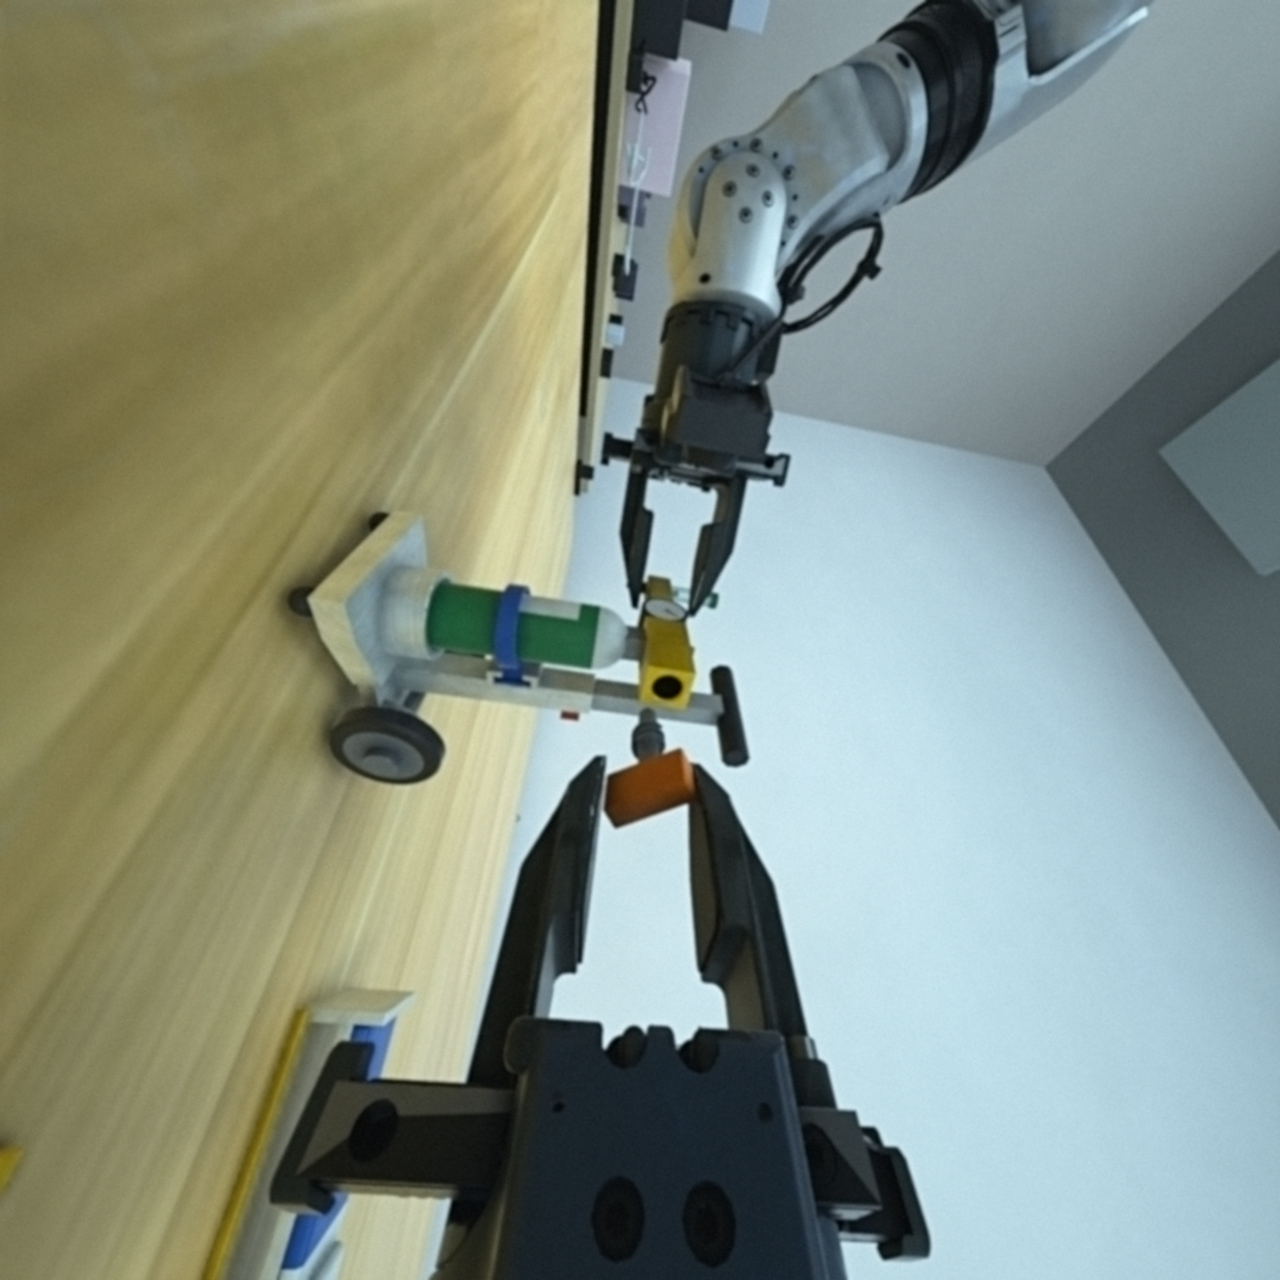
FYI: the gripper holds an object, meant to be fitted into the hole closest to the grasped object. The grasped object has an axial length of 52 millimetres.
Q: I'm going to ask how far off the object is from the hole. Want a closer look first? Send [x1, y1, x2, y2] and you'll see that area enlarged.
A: [580, 640, 730, 790]
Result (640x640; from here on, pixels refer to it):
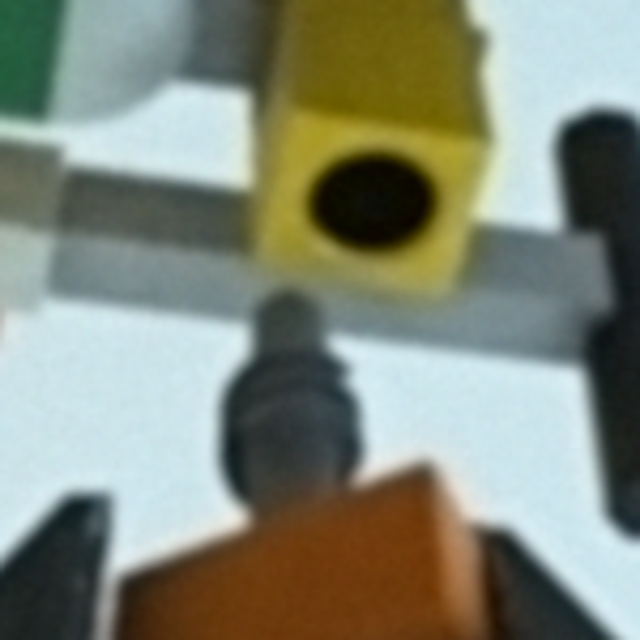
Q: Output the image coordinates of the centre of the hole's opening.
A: [373, 206]
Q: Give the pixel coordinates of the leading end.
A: [288, 298]
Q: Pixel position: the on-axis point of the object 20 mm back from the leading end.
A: [290, 427]
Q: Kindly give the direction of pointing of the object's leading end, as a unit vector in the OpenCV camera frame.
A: [0.01, -0.38, 0.93]
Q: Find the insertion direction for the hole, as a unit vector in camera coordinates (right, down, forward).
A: [0.00, -0.52, 0.86]
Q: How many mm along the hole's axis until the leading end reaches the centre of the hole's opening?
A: 13.5 mm
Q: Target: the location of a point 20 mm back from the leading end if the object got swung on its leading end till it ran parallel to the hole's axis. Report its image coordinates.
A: [292, 457]
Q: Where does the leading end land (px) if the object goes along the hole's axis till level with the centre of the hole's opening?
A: [286, 207]
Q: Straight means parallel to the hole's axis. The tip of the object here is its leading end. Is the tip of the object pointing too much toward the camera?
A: No
